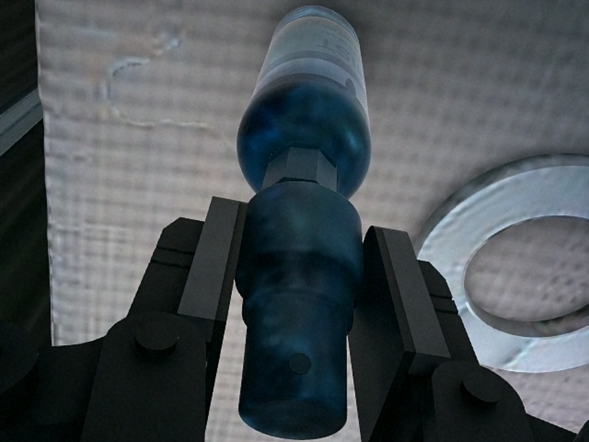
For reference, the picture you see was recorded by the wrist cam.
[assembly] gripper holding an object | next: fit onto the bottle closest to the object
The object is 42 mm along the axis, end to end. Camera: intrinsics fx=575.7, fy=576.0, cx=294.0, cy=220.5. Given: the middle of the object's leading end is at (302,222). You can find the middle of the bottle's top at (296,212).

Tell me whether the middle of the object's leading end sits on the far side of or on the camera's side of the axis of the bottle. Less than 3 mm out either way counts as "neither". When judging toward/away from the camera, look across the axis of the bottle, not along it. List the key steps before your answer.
Leading end at (302,222), bottle at (296,212)
Gap along the axis ≈ 15.2 mm
Pushed straight on, it lands at (306,187)
Its miss has a component of 26.6 px towards the camera
Scale that way ≈ 3.76 px/mm
Offset = 26.6 / 3.76 = 7.1 mm
Final answer: camera's side

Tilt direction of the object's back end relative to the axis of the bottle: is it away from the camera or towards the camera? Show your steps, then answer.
Leading end at (302,222)
30 mm back along its center line: (291,351)
If it were straight, that would be at (292,320)
The difference has a component of 35.2 px away from the camera
At about 4.49 px/mm, that's 35.2 / 4.49 = 7.8 mm
Its back end leans asin(7.8 / 30) = 15° that way, so its leading end points towards the camera
Final answer: away
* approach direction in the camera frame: [0.07, -0.53, 0.85]
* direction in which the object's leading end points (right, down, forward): [0.07, -0.73, 0.68]
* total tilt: 15°
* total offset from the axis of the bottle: 7.2 mm
